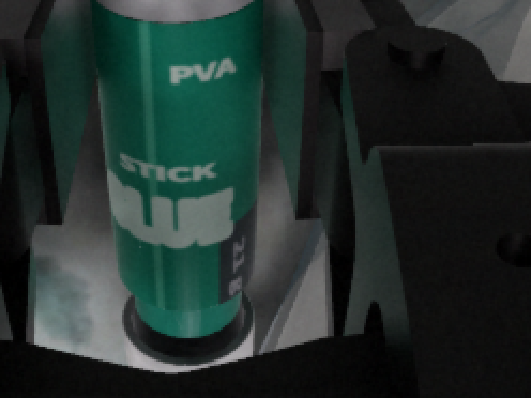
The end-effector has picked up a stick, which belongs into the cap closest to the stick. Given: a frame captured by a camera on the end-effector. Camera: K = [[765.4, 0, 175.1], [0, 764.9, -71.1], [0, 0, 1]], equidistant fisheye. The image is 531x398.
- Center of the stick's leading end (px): (187, 298)
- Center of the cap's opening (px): (188, 314)
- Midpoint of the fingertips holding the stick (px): (177, 11)
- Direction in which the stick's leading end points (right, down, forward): [0.03, 0.93, 0.37]
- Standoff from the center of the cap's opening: 2.6 mm
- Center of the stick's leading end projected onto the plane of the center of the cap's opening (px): (188, 307)
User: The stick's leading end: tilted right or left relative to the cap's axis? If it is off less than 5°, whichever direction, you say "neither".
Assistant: neither
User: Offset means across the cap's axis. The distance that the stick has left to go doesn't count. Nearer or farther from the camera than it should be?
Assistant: farther
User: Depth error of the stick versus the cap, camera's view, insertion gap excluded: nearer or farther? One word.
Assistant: farther
